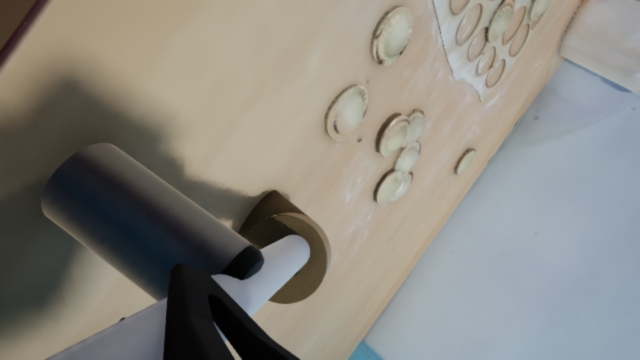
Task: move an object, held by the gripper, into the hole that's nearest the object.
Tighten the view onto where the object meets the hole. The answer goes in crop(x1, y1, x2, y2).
crop(250, 210, 350, 310)
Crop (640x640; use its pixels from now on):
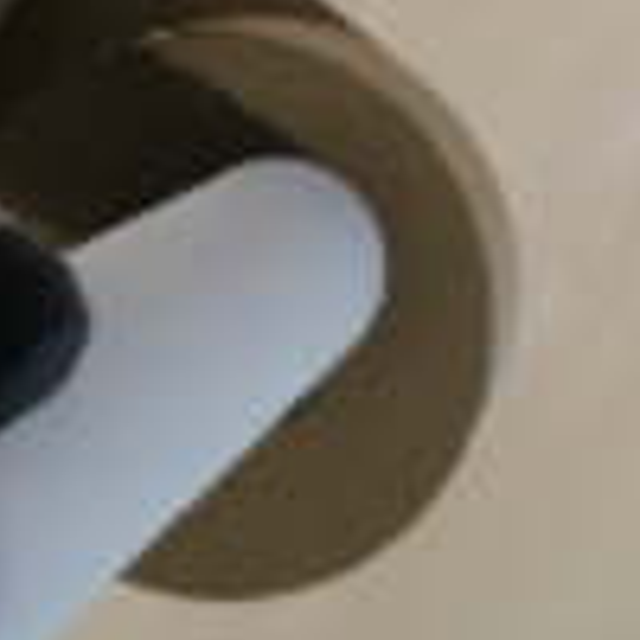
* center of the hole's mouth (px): [211, 317]
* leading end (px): [280, 265]
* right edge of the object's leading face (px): [386, 268]
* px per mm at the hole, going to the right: 8.5
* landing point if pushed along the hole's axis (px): [285, 261]
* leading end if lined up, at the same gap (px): [205, 322]
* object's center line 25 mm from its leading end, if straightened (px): [228, 307]
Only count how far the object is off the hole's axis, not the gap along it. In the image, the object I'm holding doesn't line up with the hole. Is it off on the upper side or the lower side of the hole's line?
upper
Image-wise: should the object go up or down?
Down
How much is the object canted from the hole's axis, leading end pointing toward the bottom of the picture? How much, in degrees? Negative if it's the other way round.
1
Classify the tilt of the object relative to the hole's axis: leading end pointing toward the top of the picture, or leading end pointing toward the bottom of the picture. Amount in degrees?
1 degree down
